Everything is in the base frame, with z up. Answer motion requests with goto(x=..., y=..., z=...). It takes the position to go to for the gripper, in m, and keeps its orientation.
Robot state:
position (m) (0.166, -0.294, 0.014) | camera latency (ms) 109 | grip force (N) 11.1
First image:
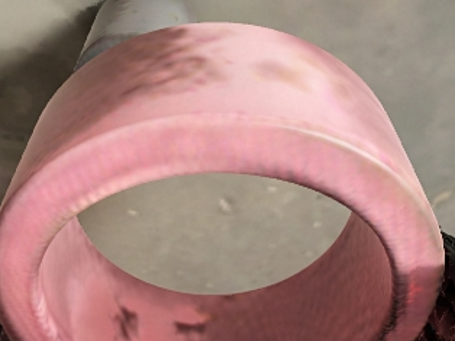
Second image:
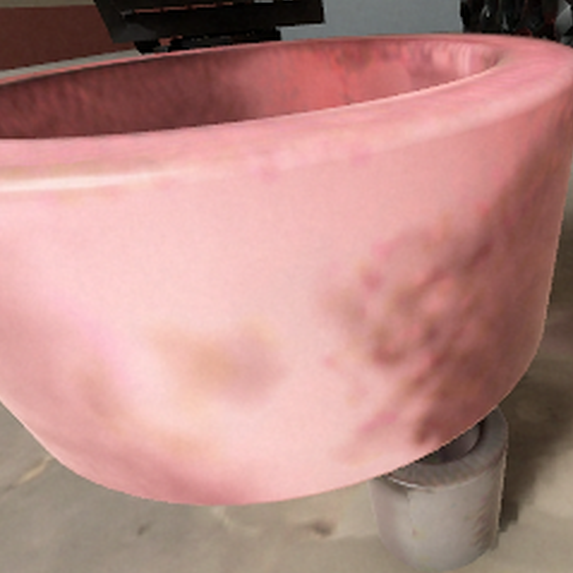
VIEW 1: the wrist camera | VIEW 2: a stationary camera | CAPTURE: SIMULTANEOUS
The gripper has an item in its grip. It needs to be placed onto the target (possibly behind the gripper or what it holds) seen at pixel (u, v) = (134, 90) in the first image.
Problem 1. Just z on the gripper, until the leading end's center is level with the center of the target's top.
goto(x=0.166, y=-0.294, z=-0.012)

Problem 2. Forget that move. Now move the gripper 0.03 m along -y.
goto(x=0.166, y=-0.324, z=0.014)
